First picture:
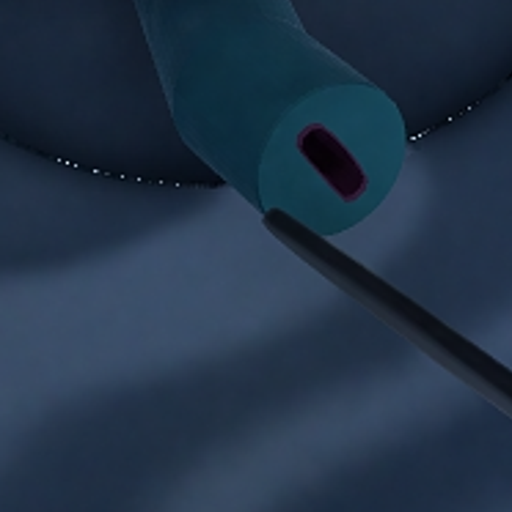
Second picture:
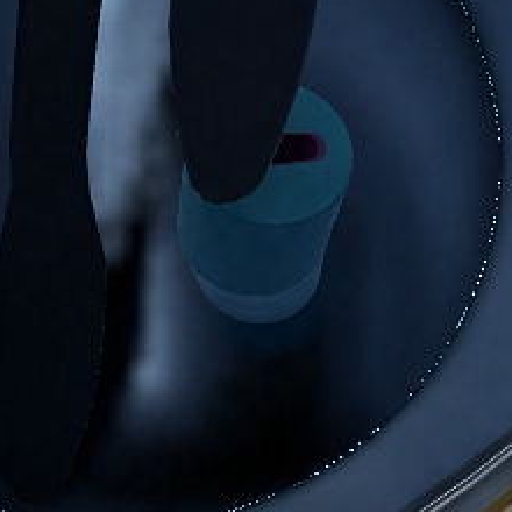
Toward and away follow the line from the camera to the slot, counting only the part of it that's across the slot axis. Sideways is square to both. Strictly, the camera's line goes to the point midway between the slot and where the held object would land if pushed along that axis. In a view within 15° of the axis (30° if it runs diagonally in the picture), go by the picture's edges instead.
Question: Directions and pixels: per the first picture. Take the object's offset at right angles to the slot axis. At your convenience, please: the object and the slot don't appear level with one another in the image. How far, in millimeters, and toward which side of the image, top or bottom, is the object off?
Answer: Toward the bottom, 9.5 mm
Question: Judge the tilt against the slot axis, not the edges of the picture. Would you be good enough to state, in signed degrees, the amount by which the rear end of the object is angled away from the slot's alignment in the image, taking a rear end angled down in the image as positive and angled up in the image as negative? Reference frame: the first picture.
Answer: -4°
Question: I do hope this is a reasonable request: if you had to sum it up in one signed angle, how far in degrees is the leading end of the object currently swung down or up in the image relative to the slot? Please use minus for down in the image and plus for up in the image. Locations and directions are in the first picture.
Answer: -4°
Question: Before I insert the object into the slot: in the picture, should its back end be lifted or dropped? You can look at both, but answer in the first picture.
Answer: Dropped
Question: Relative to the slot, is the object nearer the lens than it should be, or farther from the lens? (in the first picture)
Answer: Nearer
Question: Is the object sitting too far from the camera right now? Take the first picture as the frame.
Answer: No
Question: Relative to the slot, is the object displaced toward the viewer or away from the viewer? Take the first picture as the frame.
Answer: Toward the viewer
